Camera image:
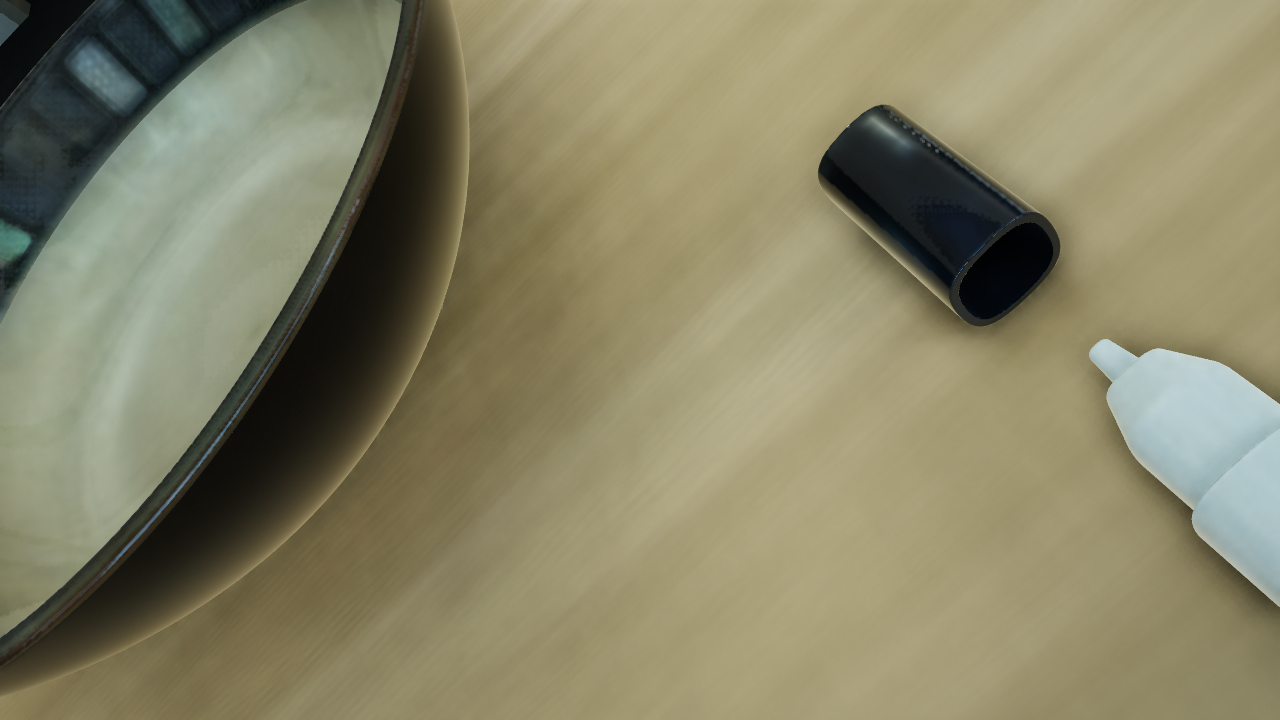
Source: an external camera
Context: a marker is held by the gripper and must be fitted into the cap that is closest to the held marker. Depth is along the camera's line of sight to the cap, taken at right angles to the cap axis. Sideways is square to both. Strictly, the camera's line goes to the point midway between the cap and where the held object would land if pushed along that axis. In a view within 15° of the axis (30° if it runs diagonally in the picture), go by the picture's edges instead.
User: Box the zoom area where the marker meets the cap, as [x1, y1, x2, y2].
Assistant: [810, 100, 1280, 570]
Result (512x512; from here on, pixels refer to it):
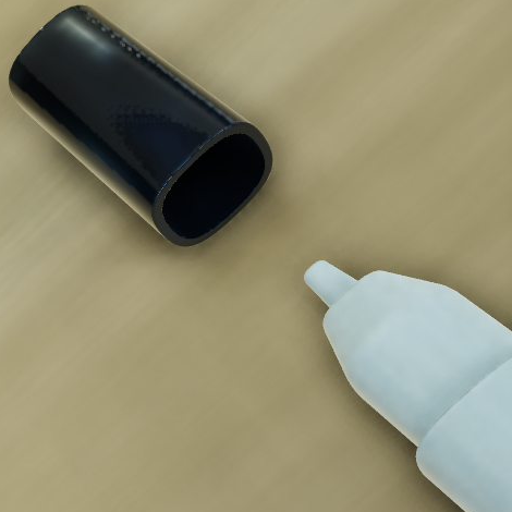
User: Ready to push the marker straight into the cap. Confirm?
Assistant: Yes. It's lined up and straight, so push it straight in.
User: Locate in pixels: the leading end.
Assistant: (311, 268)
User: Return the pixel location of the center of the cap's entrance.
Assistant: (214, 188)
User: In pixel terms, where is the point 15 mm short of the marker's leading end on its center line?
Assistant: (411, 349)
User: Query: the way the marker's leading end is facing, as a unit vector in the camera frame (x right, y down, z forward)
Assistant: [-0.41, -0.60, 0.69]
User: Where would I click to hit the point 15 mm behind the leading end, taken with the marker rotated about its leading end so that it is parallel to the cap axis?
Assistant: (411, 350)
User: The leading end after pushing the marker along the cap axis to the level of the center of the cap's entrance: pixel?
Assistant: (208, 184)
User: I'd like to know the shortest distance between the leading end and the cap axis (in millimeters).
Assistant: 2
